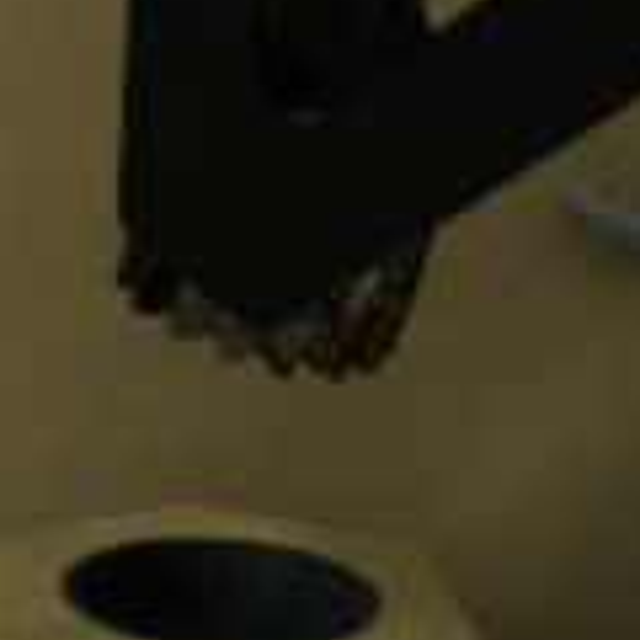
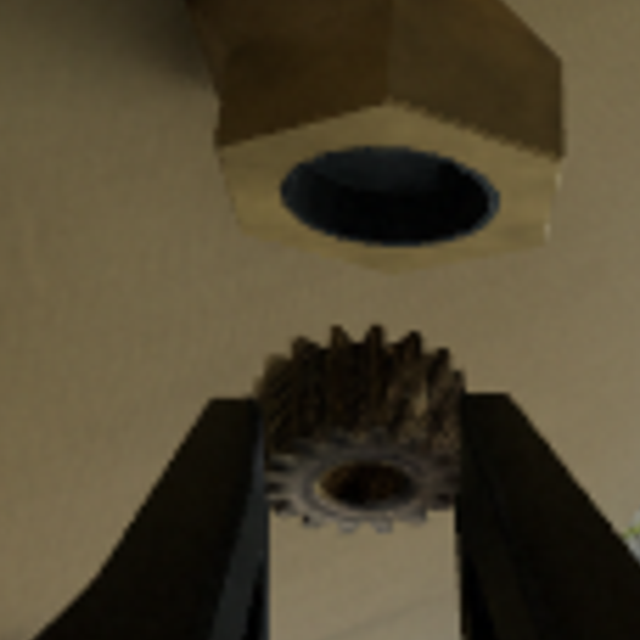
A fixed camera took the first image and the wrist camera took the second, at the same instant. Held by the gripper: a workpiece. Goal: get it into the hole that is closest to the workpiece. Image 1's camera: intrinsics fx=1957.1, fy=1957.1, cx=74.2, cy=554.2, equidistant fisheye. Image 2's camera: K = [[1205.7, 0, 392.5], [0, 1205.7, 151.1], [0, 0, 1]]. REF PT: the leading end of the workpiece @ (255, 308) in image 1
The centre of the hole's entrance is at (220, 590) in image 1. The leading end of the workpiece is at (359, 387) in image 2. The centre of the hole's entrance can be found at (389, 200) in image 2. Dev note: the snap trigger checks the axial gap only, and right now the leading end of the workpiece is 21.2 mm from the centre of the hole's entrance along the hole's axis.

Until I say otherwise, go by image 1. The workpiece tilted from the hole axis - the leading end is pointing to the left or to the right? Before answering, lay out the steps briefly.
Leading end at (255, 308)
10 mm back along its center line: (294, 183)
If it were straight, that would be at (263, 171)
The difference has a component of 30.9 px to the right
At about 14.24 px/mm, that's 30.9 / 14.24 = 2.2 mm
Its back end leans asin(2.2 / 10) = 13° that way, so its leading end points to the left
So: Left

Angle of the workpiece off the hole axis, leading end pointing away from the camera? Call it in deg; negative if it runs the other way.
11

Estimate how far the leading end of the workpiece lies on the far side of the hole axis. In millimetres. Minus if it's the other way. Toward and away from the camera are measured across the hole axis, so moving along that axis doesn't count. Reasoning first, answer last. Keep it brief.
Image 1: leading end at (255, 308), hole at (220, 590)
Image 2: leading end at (359, 387), hole at (389, 200)
Let g be the gap along the axis, d the offset away from image 1's camera, and s the offset to the right in image 1
s ≈ 1.1 mm
In image 1 it looks 20.4 mm out along the axis: 0.93 g + 0.36 d = 20.4
In image 2 it looks -1.8 mm across the axis (right is positive): -0.92 d - 0.39 s = -1.8
Solving: g = 21.4 mm, d = 1.5 mm
So: 1.5
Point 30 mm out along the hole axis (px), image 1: (247, 190)
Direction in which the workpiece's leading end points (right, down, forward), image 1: [-0.24, 0.82, 0.52]
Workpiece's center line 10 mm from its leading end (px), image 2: (362, 477)
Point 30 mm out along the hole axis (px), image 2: (372, 477)
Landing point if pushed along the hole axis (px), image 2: (373, 198)
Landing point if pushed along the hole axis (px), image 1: (235, 584)

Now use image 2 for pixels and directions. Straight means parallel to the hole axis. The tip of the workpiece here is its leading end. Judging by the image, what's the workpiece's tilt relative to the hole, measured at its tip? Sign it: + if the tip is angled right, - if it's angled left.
-5°
